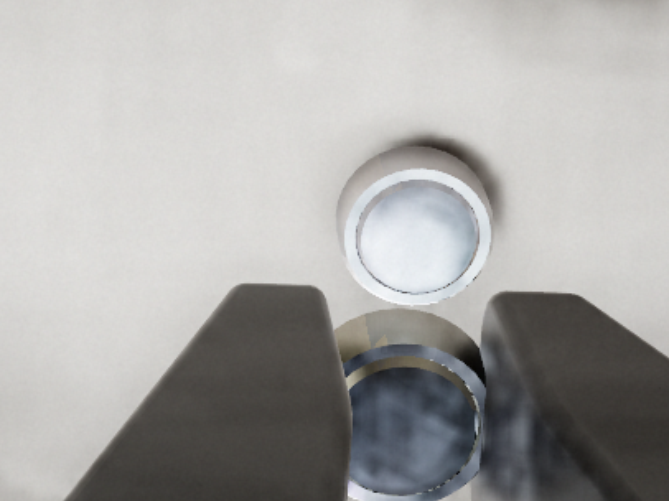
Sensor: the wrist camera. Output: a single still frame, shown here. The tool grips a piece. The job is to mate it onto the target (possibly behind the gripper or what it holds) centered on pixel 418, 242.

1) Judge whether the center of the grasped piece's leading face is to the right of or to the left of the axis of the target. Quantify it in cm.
Left, 0.28 cm

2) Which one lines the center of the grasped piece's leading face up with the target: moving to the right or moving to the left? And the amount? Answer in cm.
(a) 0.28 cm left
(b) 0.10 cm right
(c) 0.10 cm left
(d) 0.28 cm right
d

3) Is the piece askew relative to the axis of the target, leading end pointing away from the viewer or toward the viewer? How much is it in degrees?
Toward, 2°

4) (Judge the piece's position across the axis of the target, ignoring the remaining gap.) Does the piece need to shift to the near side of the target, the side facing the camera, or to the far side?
far

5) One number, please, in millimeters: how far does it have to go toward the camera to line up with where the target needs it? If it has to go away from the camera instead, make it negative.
-4.7 mm

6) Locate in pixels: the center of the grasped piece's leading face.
(395, 391)

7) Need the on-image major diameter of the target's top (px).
153 px

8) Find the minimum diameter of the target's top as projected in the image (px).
141 px

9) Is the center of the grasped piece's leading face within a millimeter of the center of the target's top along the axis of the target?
No

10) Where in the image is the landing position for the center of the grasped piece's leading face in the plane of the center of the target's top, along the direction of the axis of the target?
(350, 176)
